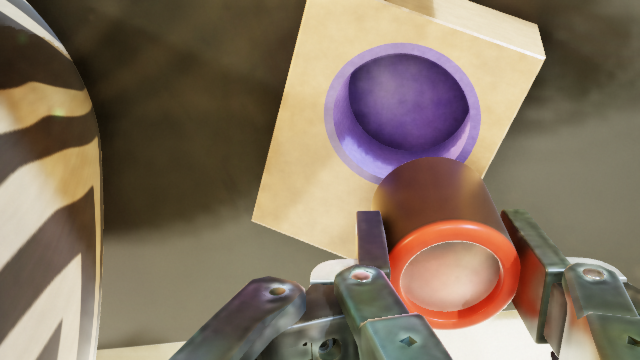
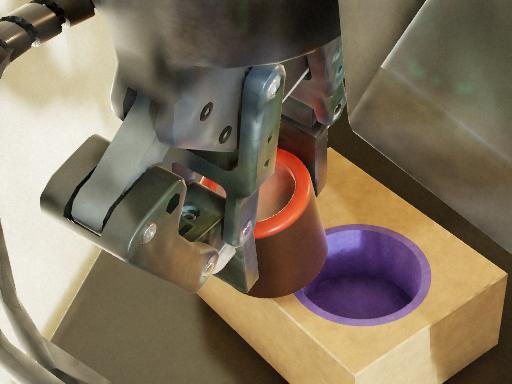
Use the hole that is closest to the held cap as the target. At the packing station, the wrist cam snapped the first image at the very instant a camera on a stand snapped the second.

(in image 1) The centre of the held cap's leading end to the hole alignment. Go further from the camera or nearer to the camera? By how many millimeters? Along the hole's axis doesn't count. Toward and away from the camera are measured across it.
25.7 mm nearer
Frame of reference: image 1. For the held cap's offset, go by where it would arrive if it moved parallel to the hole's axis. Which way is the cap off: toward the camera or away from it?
Away from the camera, 25.7 mm.
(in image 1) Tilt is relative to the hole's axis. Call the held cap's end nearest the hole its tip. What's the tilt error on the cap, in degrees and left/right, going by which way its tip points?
13° left
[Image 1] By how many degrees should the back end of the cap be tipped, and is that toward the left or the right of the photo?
13°, toward the left.
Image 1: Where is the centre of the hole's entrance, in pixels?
[399, 120]
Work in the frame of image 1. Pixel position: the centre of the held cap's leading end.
[429, 208]
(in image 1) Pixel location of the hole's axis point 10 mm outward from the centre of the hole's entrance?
[395, 134]
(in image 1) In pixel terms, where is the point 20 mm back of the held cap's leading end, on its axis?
[438, 245]
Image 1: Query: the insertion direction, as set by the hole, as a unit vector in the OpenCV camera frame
[0.26, -0.49, 0.83]
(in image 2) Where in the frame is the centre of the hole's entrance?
[359, 272]
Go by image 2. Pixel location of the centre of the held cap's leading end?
[273, 252]
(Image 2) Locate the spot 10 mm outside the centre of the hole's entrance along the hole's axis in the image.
[359, 251]
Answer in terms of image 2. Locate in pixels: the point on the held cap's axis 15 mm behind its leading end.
[265, 227]
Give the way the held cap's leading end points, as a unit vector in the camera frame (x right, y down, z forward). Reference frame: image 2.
[0.20, 0.62, 0.76]
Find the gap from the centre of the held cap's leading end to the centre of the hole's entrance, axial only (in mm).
5.0
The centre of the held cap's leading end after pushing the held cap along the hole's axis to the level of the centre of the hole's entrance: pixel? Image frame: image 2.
[273, 262]
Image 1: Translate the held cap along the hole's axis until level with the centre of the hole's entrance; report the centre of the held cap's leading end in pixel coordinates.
[430, 200]
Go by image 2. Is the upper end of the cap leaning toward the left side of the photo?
Yes
